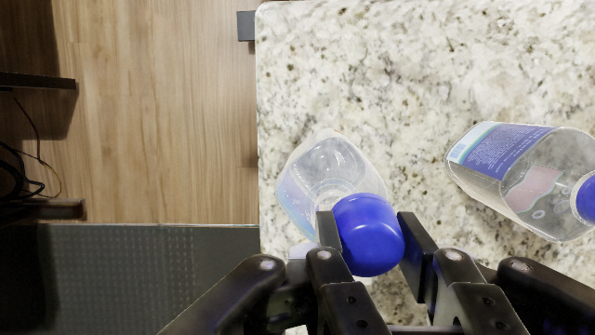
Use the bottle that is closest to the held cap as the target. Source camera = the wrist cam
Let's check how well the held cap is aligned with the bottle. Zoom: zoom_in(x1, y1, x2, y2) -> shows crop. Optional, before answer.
zoom_in(250, 150, 430, 330)
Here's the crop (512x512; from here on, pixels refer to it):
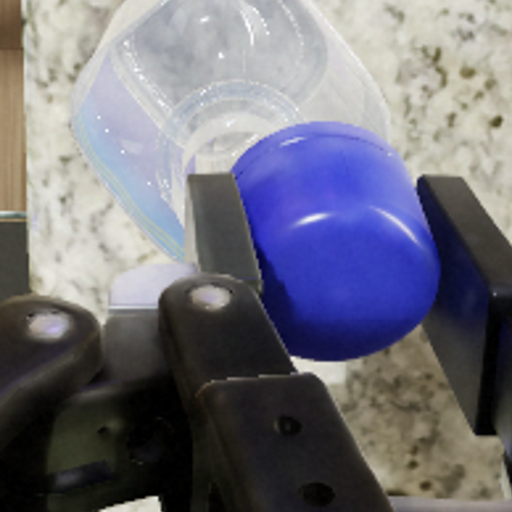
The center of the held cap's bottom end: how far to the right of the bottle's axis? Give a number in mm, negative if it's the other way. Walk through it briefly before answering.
Leading end at (315, 200), bottle at (240, 190)
Gap along the axis ≈ 22.0 mm
Pushed straight on, it lands at (301, 164)
Its miss has a component of 64.9 px to the right
Scale that way ≈ 5.56 px/mm
Offset = 64.9 / 5.56 = 11.7 mm
Final answer: +11.7
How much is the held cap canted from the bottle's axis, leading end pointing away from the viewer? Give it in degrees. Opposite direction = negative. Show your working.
If it were straight, the held cap would be seen about 18° from end-on
It's seen about 38° from end-on
Its rear end leans 38 - 18 = 20° away from the viewer, so its leading end points toward the viewer
Final answer: -20
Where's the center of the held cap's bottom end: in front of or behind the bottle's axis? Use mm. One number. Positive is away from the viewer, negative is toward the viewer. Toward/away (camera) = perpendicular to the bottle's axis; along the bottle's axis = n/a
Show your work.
Leading end at (315, 200), bottle at (240, 190)
Gap along the axis ≈ 22.0 mm
Pushed straight on, it lands at (301, 164)
Its miss has a component of 9.6 px toward the viewer
Scale that way ≈ 5.37 px/mm
Offset = 9.6 / 5.37 = 1.8 mm
Final answer: -1.8
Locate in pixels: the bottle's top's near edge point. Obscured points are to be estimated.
(222, 124)
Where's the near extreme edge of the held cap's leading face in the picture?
(294, 123)
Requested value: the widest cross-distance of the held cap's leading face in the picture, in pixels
193
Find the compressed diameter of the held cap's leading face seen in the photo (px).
152
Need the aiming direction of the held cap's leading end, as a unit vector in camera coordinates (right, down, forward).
[-0.01, -0.48, 0.87]
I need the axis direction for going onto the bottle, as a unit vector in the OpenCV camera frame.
[0.05, -0.16, 0.99]
